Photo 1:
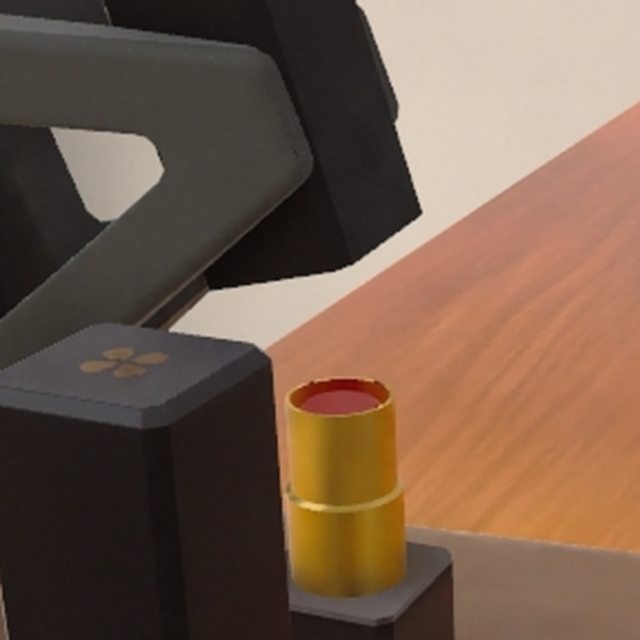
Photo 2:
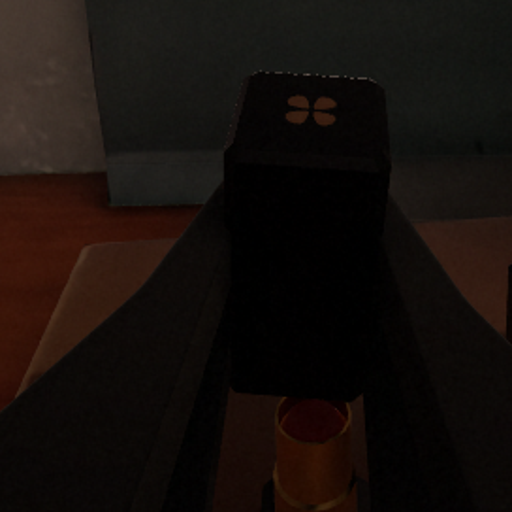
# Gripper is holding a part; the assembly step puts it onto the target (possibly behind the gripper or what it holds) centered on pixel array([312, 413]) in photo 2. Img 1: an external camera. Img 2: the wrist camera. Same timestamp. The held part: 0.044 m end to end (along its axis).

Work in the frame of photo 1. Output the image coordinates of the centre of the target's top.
(339, 396)
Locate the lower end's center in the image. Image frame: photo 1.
(316, 250)
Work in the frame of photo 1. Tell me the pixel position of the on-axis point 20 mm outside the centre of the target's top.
(331, 235)
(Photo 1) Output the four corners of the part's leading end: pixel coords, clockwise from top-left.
(198, 293), (290, 233), (429, 209), (345, 270)
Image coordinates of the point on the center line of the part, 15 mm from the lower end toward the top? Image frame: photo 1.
(274, 128)
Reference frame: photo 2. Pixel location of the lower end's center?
(298, 336)
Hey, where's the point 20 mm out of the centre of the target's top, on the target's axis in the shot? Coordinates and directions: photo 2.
(309, 309)
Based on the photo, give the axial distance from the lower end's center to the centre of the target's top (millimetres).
17
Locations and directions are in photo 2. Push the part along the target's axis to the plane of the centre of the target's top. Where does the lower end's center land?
(301, 428)
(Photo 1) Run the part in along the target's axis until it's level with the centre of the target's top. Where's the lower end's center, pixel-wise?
(324, 387)
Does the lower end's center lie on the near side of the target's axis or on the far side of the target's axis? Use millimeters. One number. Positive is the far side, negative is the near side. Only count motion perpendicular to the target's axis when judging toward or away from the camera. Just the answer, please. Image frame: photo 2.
-3
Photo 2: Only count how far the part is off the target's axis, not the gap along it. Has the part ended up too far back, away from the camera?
No
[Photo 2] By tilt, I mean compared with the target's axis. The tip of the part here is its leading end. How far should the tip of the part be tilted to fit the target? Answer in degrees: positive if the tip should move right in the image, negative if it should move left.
+4°
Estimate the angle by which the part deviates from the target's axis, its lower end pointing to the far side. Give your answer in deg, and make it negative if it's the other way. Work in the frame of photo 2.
15
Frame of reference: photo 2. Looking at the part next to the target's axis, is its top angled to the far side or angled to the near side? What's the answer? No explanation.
near side
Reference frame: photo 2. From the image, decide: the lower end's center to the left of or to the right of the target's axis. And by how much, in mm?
2 mm left
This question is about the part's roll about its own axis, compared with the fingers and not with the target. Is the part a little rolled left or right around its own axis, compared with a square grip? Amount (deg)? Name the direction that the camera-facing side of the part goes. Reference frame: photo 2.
2 degrees left
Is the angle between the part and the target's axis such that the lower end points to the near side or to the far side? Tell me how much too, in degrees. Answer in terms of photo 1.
4 degrees to the near side
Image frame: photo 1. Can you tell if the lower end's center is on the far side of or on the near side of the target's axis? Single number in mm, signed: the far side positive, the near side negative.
3
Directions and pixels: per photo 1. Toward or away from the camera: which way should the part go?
Toward the camera
